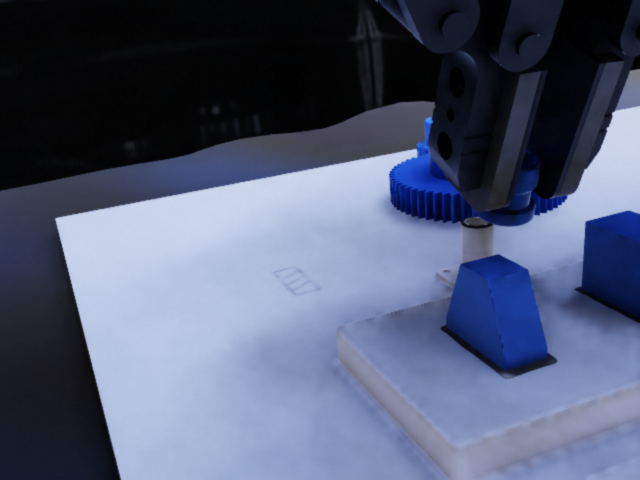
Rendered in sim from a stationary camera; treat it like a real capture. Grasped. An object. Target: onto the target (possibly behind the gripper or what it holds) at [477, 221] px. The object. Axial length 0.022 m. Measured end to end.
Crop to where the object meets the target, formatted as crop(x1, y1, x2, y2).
crop(430, 150, 570, 290)
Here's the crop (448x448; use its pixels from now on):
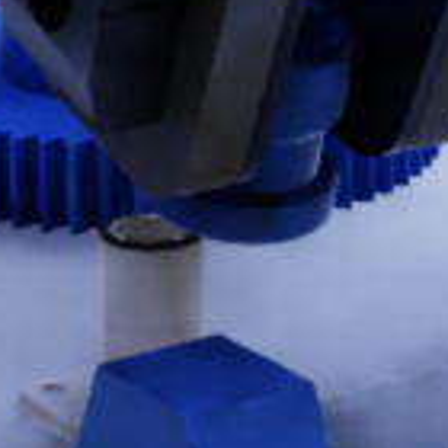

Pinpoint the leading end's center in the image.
(235, 201)

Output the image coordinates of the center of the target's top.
(152, 227)

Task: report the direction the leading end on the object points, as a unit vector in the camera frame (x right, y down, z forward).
[-0.01, 0.85, 0.53]

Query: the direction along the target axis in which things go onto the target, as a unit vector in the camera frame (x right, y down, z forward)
[0.09, 0.93, 0.34]

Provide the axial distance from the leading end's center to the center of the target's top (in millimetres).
4

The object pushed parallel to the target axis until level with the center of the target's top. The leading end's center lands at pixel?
(235, 250)

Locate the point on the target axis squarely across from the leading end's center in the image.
(151, 179)

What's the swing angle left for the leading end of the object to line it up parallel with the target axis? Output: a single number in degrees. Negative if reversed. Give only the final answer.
-7.7

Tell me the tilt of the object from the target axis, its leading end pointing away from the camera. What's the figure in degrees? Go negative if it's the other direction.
10.8

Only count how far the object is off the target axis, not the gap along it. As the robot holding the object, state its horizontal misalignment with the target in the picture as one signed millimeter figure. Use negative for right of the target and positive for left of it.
-6 mm

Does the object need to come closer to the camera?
No.
